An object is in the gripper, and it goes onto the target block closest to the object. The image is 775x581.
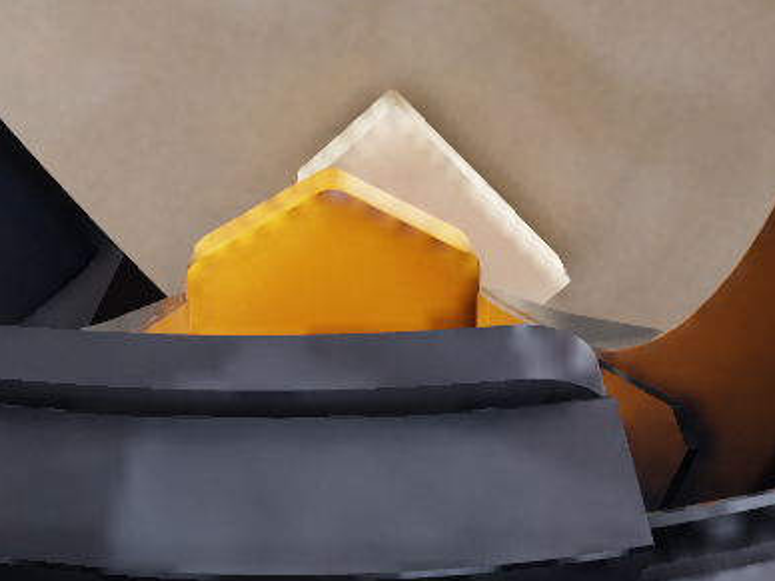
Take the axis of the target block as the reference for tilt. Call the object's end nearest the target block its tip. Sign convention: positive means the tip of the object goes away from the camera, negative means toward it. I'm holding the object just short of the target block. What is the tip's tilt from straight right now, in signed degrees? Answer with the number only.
5

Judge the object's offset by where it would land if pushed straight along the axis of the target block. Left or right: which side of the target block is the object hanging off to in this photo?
left

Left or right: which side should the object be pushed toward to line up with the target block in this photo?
right

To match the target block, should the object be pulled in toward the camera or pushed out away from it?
Pushed out

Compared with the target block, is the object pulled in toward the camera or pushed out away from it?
Pulled in

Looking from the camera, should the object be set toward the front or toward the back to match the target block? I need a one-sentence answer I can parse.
It should be set toward the back.
